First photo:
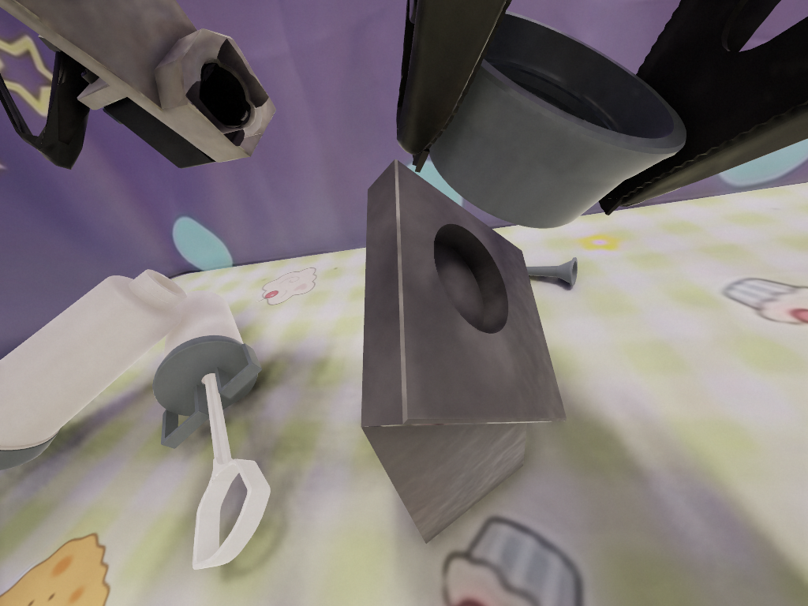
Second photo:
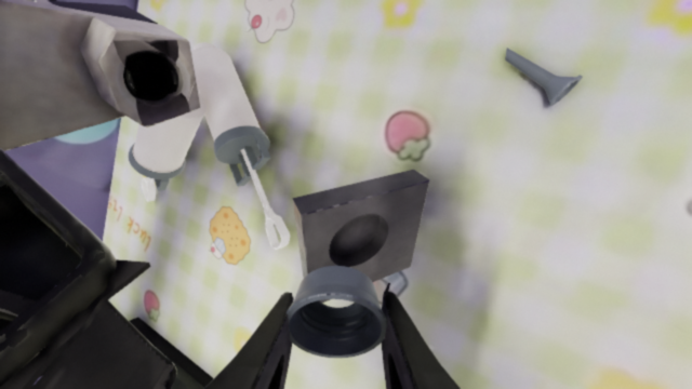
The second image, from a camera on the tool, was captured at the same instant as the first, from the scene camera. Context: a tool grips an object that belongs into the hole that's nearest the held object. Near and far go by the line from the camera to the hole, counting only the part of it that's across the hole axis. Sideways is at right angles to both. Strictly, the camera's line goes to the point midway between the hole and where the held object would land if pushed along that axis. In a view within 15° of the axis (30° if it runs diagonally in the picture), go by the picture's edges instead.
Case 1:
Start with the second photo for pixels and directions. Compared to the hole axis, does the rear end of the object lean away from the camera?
no
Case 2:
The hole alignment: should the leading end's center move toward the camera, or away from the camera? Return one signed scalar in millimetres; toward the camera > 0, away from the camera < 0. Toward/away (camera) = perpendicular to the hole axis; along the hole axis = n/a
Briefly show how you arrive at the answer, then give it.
The second photo: leading end at x=337, y=292, hole at x=360, y=241
The first photo: leading end at x=505, y=167, hole at x=474, y=276
Let g be the gap along the axis, d the offset away from the second photo's camera, and s the offset to the right in the second photo
s ≈ -20.5 mm
In the second photo it looks 10.7 mm out along the axis: 0.78 g + 0.62 d + 0.06 s = 10.7
In the first photo it looks -15.3 mm across the axis (down is positive): 0.98 d + 0.2 s = -15.3
Solving: g = 24.4 mm, d = -11.4 mm
=> -11.4
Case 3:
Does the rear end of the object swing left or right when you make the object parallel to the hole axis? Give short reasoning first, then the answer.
Leading end at x=337, y=292
10 mm back along its center line: x=336, y=315
If it were straight, that would be at x=348, y=314
The difference has a component of 10.8 px left
At about 2.81 px/mm, that's 10.8 / 2.81 = 3.8 mm
Its rear end leans asin(3.8 / 10) = 22° that way, so its leading end points right
=> right
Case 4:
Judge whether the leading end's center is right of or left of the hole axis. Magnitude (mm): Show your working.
Leading end at x=337, y=292, hole at x=360, y=241
Gap along the axis ≈ 24.4 mm
Pushed straight in, it lands at x=316, y=251
Its miss has a component of 42.1 px left
Scale that way ≈ 2.05 px/mm
Offset = 42.1 / 2.05 = 20.5 mm
=> left, 20.5 mm
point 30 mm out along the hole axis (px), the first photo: x=589, y=219
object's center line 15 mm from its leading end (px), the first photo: x=566, y=68
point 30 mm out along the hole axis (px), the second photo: x=393, y=287
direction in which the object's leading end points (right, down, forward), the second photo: [0.02, -0.49, 0.87]
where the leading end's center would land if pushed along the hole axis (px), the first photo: x=415, y=235
